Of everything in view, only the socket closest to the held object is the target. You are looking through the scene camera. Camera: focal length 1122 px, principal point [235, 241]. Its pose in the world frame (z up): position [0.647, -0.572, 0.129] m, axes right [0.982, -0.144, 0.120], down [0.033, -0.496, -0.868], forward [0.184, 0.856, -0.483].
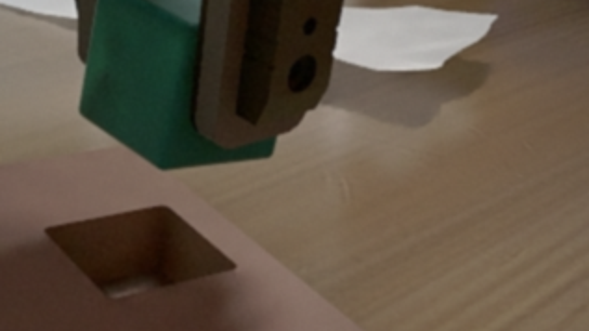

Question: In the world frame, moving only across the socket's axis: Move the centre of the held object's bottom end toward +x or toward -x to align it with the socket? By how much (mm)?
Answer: 4.8 mm -x
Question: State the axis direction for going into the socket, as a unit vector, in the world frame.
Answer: [0.00, 0.00, -1.00]
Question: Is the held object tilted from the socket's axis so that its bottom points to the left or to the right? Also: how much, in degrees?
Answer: 5.6° left
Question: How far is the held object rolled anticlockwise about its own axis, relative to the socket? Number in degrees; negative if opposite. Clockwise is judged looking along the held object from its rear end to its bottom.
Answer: 6.2
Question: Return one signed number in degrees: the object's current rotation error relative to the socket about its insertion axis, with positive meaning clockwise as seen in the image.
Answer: -6.2
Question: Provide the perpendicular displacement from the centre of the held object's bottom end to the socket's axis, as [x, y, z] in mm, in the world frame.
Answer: [-4.8, -1.3, 0.0]
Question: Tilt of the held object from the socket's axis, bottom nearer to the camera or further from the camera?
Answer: Nearer
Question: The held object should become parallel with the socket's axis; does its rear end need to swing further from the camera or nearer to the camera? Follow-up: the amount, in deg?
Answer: 3.7° nearer
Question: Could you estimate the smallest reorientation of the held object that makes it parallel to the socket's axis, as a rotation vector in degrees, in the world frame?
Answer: [3, -6, 0]
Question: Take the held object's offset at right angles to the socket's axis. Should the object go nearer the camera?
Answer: Yes
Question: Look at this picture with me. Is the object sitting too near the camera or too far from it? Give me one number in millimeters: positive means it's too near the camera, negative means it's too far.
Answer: -1.9 mm
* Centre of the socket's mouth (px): [139, 248]
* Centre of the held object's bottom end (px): [174, 137]
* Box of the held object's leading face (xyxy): [74, 106, 275, 174]
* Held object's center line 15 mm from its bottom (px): [191, 59]
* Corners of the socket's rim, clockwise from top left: [40, 228], [165, 204], [240, 267], [109, 299]
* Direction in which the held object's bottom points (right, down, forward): [-0.21, 0.88, 0.42]
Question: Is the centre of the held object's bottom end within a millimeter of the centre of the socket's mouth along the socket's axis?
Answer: No
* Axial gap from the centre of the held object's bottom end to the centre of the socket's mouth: 22.7 mm
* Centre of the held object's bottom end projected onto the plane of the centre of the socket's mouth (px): [163, 245]
